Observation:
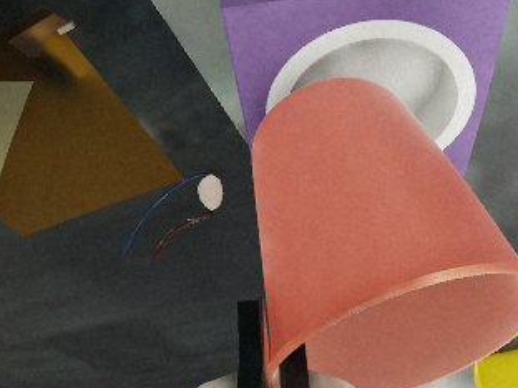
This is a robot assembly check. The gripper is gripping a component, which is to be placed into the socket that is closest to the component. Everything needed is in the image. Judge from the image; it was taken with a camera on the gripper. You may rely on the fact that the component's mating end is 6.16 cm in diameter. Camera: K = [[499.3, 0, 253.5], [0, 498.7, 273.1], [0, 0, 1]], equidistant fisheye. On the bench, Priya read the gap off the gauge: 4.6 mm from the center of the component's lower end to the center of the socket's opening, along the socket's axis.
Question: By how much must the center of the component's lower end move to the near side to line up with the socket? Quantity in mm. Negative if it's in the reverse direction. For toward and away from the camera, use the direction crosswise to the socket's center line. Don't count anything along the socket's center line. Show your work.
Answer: Leading end at (329, 138), socket at (373, 110)
Gap along the axis ≈ 4.6 mm
Pushed straight in, it lands at (328, 129)
Its miss has a component of 8.4 px to the far side
Scale that way ≈ 1.99 px/mm
Offset = 8.4 / 1.99 = 4.2 mm
So: 4.2

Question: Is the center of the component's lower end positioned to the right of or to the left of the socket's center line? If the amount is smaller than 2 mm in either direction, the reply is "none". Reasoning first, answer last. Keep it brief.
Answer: Leading end at (329, 138), socket at (373, 110)
Gap along the axis ≈ 4.6 mm
Pushed straight in, it lands at (328, 129)
Its miss has a component of 49.3 px left
Scale that way ≈ 2.79 px/mm
Offset = 49.3 / 2.79 = 17.7 mm
So: left

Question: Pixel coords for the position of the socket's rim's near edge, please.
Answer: (358, 40)

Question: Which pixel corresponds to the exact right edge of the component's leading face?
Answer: (403, 113)

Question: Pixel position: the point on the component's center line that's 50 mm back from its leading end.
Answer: (376, 252)

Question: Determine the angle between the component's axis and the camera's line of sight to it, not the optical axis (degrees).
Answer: 46°

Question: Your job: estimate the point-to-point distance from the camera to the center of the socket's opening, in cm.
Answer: 18.0 cm

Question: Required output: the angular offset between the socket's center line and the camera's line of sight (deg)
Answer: 44°

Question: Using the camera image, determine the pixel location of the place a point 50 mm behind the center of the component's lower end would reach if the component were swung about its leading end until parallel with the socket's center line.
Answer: (352, 259)
